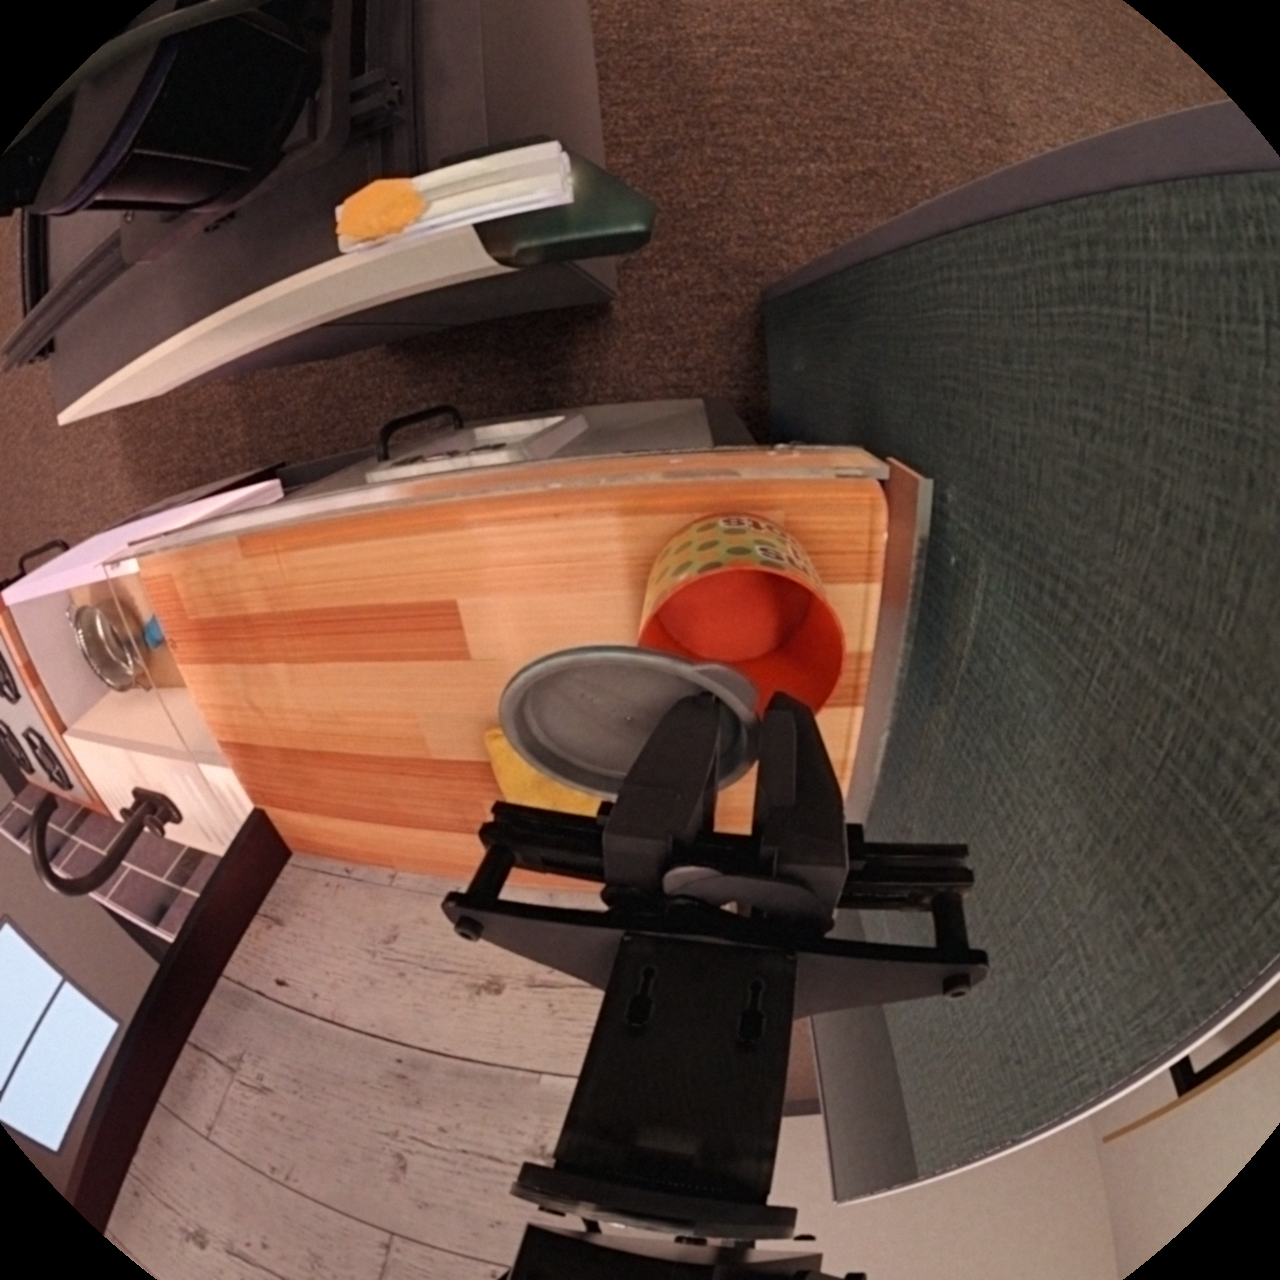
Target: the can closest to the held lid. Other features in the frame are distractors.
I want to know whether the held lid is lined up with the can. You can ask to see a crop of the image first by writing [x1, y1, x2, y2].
[350, 410, 950, 1010]
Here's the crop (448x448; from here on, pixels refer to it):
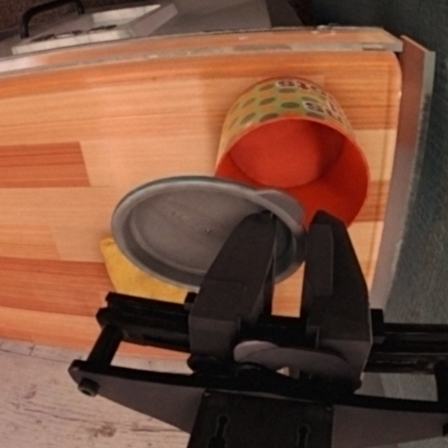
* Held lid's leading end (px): (210, 232)
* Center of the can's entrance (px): (292, 190)
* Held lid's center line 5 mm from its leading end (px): (208, 244)
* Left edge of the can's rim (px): (215, 189)
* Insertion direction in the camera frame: [0.09, -0.49, 0.87]
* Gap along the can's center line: 29.0 mm
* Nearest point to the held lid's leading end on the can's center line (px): (298, 236)
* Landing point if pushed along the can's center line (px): (217, 187)
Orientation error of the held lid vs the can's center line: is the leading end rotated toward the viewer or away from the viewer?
Toward
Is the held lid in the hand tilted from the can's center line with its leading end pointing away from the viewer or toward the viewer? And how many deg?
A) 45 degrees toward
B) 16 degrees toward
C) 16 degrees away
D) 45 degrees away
B
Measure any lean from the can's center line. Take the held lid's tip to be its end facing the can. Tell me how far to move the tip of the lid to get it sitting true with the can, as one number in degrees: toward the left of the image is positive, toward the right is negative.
2°
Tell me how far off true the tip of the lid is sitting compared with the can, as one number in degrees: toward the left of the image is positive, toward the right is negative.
-2°
